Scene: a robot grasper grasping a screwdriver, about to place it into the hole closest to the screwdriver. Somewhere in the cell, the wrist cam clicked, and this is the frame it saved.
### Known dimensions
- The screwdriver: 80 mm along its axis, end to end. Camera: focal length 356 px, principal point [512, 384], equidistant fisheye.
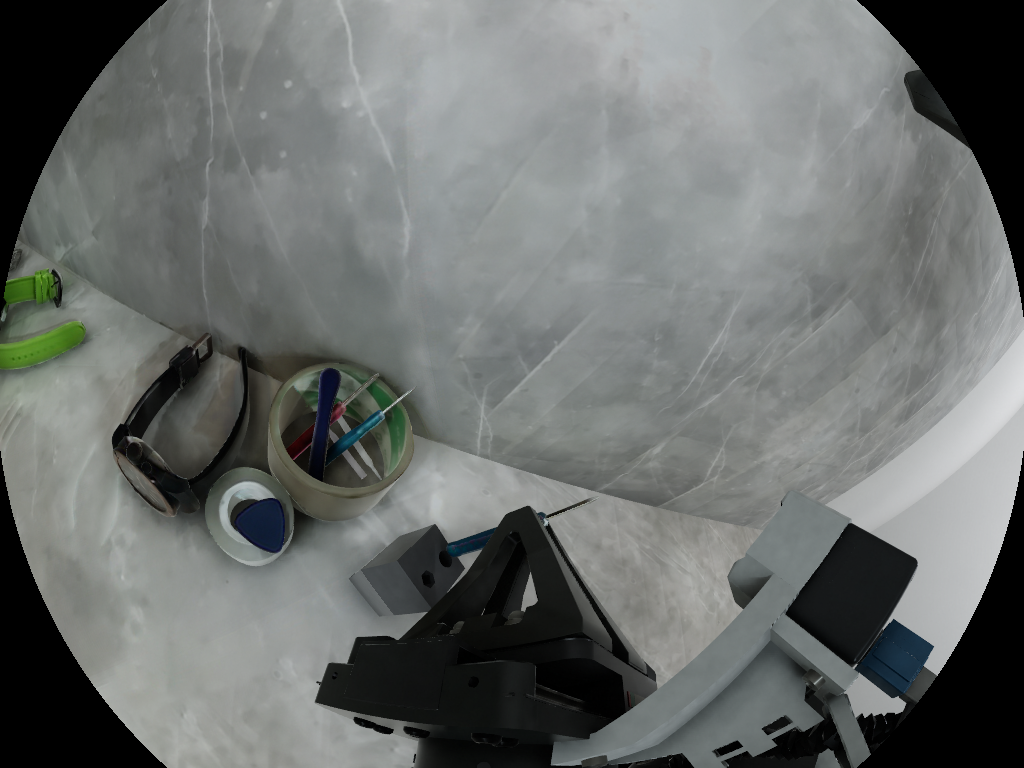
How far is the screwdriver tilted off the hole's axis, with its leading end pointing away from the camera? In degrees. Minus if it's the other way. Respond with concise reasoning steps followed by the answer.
Leading end at [449, 550]
50 mm back along its center line: [536, 521]
If it were straight, that would be at [533, 523]
The difference has a component of 3.2 px away from the camera
At about 1.03 px/mm, that's 3.2 / 1.03 = 3.1 mm
Its back end leans asin(3.1 / 50) = 4° that way, so its leading end points toward the camera
So: -4

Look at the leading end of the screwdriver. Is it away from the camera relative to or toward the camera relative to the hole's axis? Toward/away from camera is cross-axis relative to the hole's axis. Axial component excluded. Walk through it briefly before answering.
Leading end at [449, 550], hole at [445, 559]
Gap along the axis ≈ 1.1 mm
Pushed straight in, it lands at [447, 551]
Its miss has a component of 4.5 px away from the camera
Scale that way ≈ 1.31 px/mm
Offset = 4.5 / 1.31 = 3.4 mm
So: away

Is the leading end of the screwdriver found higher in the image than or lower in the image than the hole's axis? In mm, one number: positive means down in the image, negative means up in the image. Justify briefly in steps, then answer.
Leading end at [449, 550], hole at [445, 559]
Gap along the axis ≈ 1.1 mm
Pushed straight in, it lands at [447, 551]
Its miss has a component of 7.0 px up in the image
Scale that way ≈ 1.95 px/mm
Offset = 7.0 / 1.95 = 3.6 mm
So: -3.6
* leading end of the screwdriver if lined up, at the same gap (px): [447, 558]
